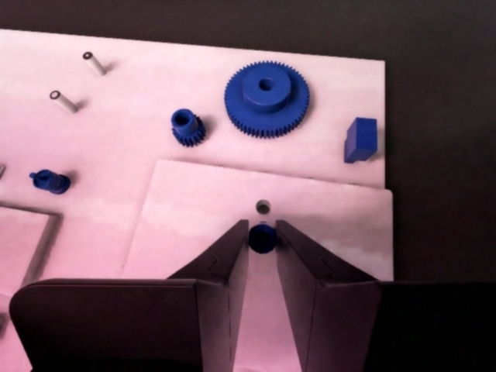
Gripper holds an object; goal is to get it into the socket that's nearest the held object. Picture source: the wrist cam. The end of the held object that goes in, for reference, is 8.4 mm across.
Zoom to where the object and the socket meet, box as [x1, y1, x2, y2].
[210, 170, 320, 280]
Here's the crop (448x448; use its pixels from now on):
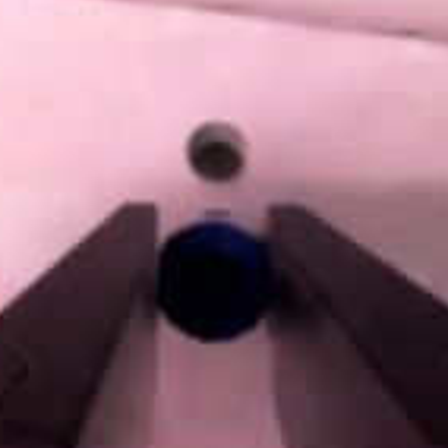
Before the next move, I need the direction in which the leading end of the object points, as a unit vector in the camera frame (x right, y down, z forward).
[0.07, 0.04, 1.00]
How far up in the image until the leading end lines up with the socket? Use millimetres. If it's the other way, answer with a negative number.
14.2
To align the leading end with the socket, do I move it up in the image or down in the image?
Up
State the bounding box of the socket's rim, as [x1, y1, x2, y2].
[187, 121, 247, 180]
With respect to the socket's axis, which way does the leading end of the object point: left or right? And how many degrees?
Right, 1°
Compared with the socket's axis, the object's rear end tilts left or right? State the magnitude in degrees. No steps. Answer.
Left, 1°
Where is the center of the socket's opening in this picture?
(217, 150)
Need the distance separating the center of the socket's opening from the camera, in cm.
14.1 cm
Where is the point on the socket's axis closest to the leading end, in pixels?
(218, 137)
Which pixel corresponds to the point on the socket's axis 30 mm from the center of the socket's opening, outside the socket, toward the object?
(219, 98)
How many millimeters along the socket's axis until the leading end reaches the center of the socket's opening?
Can't tell exactly when looking along the axis: roughly 4 to 19 mm. A side view would settle it.
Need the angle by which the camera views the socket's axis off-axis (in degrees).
12°
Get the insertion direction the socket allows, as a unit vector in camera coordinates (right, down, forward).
[0.06, 0.29, 0.95]
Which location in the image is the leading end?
(216, 240)
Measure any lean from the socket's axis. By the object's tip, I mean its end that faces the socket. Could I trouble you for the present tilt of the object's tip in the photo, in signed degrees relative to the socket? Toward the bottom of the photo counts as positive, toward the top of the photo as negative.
-15°
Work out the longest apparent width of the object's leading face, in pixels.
62 px
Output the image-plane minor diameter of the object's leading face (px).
60 px
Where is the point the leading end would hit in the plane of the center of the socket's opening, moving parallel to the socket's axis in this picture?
(215, 247)
